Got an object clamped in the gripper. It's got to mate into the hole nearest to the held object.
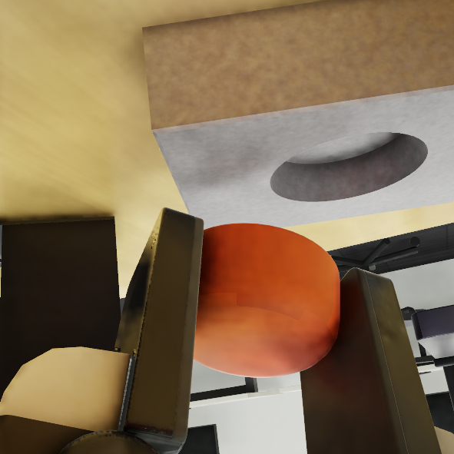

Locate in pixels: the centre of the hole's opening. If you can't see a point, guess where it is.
[347, 171]
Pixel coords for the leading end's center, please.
[255, 273]
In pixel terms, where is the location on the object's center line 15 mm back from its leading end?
[246, 351]
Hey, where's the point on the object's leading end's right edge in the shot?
[339, 271]
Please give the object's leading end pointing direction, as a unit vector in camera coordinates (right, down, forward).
[0.11, -0.77, 0.62]
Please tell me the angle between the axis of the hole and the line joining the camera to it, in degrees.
68°
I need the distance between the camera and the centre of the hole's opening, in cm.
10.8 cm
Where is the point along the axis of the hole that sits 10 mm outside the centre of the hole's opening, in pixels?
[357, 218]
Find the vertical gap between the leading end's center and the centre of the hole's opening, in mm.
19 mm
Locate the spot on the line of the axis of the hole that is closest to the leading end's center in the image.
[367, 263]
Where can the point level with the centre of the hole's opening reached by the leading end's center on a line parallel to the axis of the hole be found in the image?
[240, 176]
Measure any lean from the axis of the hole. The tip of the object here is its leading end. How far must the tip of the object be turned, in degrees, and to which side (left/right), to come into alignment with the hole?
10 degrees, left
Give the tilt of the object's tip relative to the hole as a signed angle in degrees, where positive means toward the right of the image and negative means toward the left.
+10°
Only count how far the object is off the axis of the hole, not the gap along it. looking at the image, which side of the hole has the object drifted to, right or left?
left
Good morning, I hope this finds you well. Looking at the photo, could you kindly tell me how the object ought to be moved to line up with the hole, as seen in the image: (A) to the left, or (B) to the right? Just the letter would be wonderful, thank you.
B
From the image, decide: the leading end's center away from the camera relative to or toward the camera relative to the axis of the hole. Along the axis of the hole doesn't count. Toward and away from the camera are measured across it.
Toward
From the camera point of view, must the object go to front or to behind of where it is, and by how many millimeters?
To behind, 8 mm
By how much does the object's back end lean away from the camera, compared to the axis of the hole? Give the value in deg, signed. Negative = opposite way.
-22
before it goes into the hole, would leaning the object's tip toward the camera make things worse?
no
